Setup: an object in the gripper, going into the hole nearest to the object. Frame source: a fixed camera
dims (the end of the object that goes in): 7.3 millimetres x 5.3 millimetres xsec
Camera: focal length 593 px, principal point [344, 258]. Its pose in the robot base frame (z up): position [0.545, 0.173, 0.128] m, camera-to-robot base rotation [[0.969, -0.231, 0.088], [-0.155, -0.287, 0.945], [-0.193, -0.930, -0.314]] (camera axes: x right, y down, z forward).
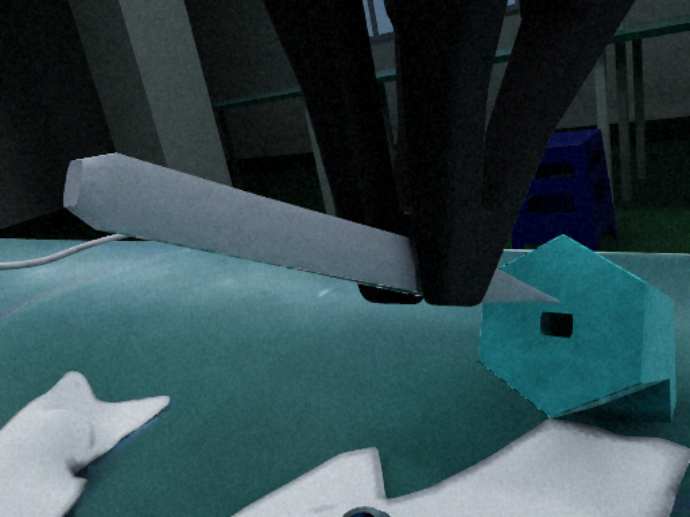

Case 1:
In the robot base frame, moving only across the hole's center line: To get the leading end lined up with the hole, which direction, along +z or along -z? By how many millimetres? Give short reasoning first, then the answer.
Move toward the bottom of the picture ≈ 5.1 mm, along [-0.44, -0.26, -0.86]
Move to the far side ≈ 0.4 mm, along [-0.67, 0.73, 0.12]
z: 5.1 × -0.86 + 0.4 × 0.12 = -4.3 mm
Answer: -z, 4.3 mm

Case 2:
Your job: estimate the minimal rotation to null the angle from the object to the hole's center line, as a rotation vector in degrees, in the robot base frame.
[1, 1, 2]

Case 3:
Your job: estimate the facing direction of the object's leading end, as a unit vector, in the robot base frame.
[0.63, 0.60, -0.49]

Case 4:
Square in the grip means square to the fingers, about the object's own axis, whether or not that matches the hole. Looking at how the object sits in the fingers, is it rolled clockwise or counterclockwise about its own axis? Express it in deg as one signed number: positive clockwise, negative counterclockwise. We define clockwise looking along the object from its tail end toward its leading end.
-1

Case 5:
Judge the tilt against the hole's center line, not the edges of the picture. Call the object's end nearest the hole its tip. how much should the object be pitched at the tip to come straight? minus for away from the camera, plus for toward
-3°

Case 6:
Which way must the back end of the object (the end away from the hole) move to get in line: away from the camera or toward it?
Toward it

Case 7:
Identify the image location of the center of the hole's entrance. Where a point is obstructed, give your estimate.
[556, 324]

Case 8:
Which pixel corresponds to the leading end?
[547, 301]

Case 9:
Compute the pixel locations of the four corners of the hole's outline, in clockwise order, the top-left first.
[541, 311], [573, 314], [571, 338], [539, 334]

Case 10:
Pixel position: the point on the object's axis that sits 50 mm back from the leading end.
[444, 276]

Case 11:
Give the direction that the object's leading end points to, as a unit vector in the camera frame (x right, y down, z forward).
[0.61, 0.14, 0.78]

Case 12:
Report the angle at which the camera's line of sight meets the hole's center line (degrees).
16°

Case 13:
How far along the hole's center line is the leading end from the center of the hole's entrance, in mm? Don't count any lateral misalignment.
12.5 mm

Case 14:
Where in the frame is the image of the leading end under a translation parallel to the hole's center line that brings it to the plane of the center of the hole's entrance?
[562, 305]
